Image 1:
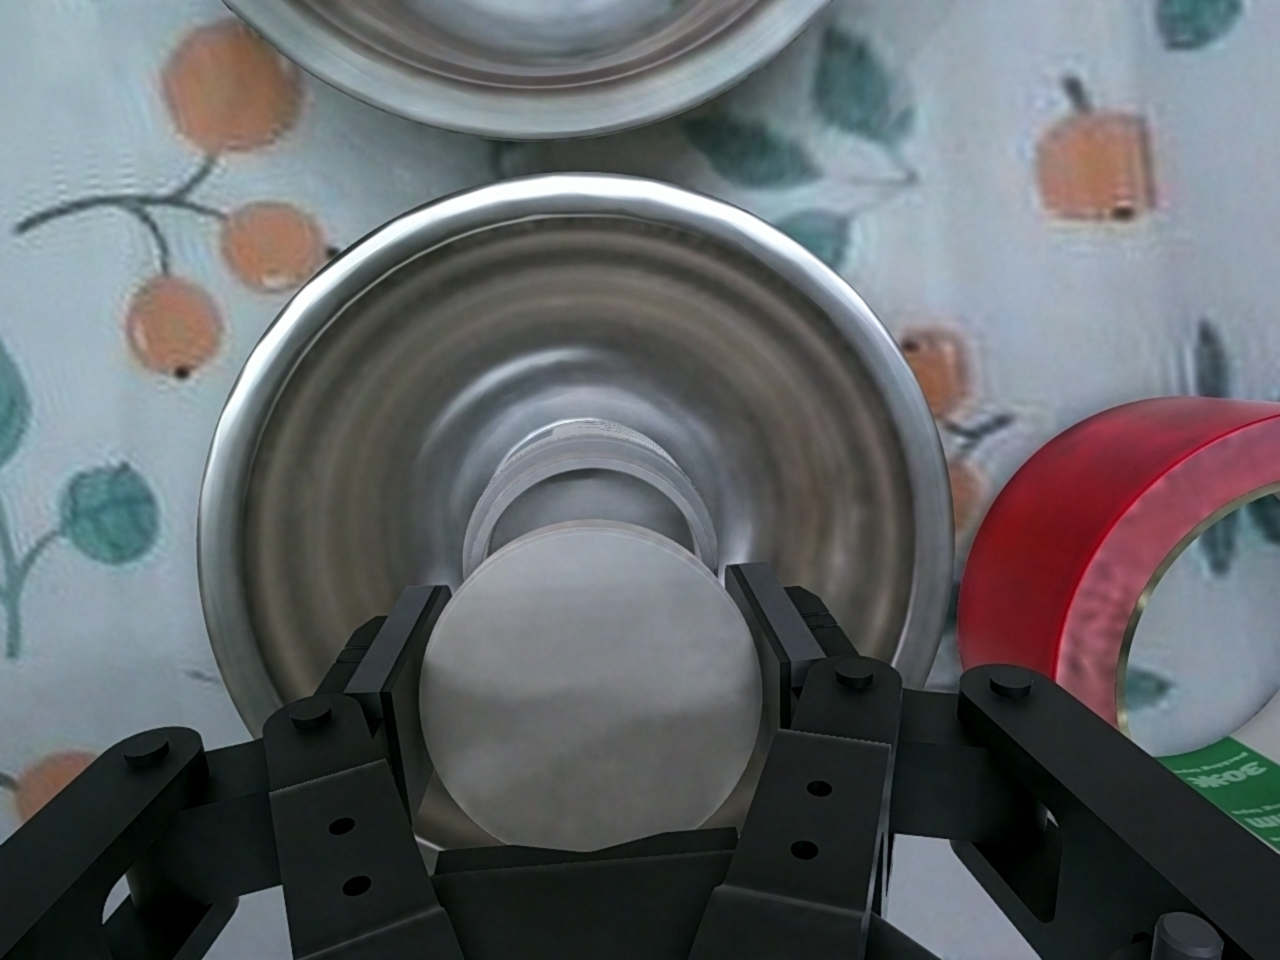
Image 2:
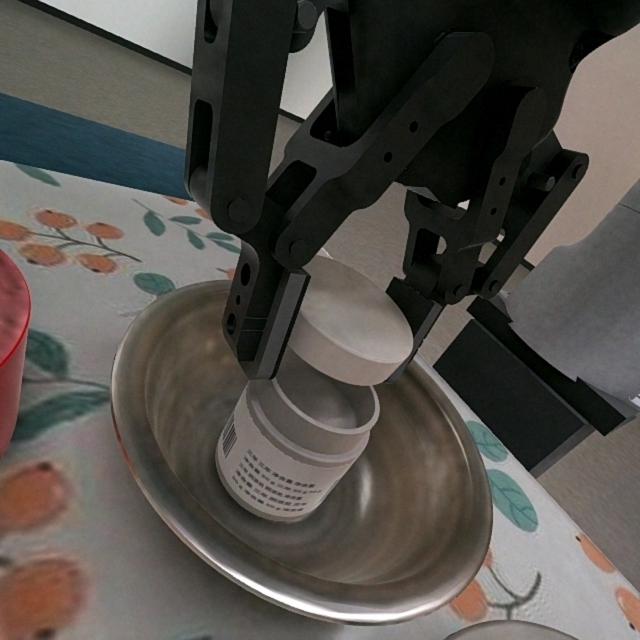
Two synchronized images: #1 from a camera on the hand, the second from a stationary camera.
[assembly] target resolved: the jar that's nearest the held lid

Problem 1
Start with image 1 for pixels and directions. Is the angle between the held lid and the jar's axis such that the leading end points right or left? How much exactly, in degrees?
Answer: Right, 1.4°
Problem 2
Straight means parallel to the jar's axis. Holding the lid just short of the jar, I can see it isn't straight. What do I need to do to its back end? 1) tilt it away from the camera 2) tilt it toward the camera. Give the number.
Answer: 1
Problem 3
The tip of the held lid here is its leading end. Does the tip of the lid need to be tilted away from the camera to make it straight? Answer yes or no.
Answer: no
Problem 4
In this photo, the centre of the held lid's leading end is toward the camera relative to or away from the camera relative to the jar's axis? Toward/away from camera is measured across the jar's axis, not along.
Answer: Away
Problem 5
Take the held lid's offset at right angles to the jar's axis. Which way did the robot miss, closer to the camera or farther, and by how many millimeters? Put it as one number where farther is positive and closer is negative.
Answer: +12.3 mm
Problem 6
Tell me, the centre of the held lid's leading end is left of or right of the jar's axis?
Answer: Left
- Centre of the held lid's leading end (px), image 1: x=592, y=676
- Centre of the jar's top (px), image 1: x=592, y=578
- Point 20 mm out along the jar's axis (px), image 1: x=594, y=611
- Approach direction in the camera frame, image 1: [-0.07, -0.14, 0.99]
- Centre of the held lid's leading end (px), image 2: x=333, y=327
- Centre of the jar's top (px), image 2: x=326, y=382
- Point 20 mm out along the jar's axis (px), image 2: x=354, y=340
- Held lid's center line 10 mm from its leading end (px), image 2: x=348, y=307
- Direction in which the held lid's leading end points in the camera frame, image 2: [-0.50, 0.69, 0.52]
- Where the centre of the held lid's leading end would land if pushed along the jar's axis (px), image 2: x=314, y=357
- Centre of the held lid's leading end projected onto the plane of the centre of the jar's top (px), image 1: x=591, y=647
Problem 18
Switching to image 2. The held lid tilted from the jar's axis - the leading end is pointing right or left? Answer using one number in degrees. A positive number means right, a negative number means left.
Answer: -4.8
